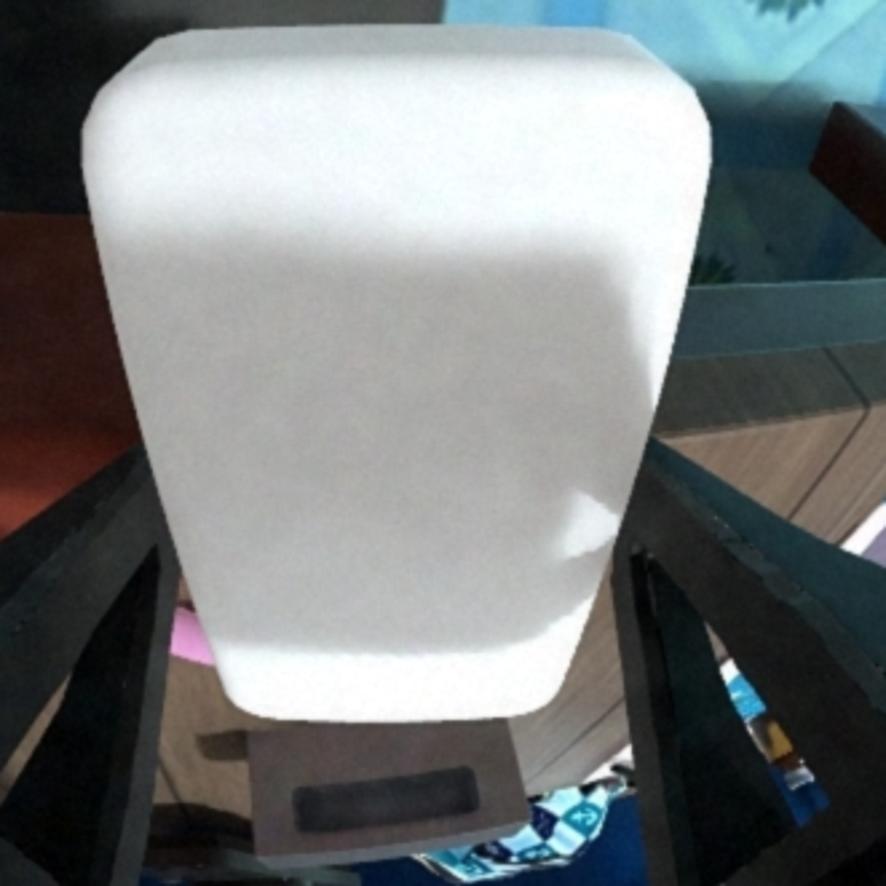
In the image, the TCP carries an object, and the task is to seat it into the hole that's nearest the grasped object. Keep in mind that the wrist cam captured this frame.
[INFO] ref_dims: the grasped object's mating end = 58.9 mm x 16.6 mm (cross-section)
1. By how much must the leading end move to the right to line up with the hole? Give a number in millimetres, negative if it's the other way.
-0.2
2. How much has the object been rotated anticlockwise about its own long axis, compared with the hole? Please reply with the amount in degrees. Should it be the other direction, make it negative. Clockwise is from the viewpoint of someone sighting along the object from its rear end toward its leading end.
-8
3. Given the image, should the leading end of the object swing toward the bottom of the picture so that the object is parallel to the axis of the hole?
No
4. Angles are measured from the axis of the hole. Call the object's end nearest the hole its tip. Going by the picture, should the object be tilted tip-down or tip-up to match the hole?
tip-up
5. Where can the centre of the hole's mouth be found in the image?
x=385, y=801
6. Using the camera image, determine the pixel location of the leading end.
x=392, y=688
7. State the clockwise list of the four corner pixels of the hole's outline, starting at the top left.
x=290, y=787, x=472, y=764, x=482, y=810, x=295, y=835
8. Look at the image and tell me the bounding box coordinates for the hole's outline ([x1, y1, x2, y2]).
[290, 764, 482, 835]
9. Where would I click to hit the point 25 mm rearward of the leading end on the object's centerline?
x=394, y=625
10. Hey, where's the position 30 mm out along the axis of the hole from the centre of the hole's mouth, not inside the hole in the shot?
x=386, y=783
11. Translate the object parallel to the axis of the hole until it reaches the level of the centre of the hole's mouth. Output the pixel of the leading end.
x=386, y=803
